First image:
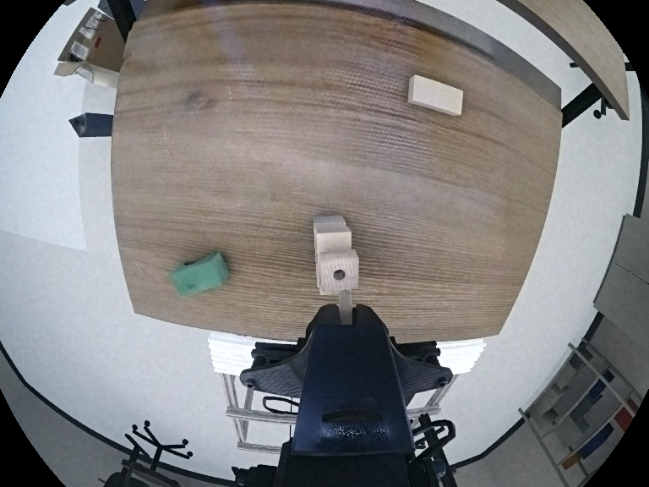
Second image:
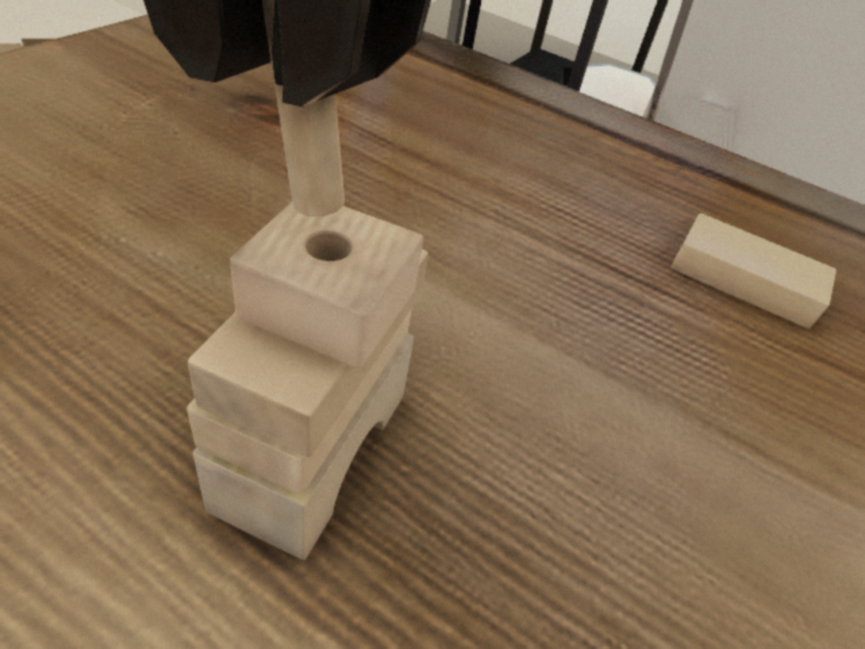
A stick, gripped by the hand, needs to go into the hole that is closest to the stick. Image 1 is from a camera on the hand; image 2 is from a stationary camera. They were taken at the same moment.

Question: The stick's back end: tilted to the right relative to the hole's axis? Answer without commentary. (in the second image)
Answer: No
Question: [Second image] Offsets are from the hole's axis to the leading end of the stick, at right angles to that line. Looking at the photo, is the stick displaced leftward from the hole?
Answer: Yes
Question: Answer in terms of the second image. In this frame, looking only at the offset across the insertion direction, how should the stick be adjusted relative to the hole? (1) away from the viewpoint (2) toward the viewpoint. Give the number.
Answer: 1
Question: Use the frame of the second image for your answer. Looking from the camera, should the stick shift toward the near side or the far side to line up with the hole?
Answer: Far side
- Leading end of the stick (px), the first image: (345, 294)
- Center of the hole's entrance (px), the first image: (339, 275)
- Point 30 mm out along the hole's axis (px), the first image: (344, 295)
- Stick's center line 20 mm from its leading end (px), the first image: (345, 310)
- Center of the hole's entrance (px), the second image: (328, 244)
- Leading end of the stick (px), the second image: (318, 203)
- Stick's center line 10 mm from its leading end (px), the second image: (312, 152)
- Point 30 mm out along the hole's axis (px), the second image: (332, 108)
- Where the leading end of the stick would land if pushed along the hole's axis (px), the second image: (317, 271)
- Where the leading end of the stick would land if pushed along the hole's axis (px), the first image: (342, 284)
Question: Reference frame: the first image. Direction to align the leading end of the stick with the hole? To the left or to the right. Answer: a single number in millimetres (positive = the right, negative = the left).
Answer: 0
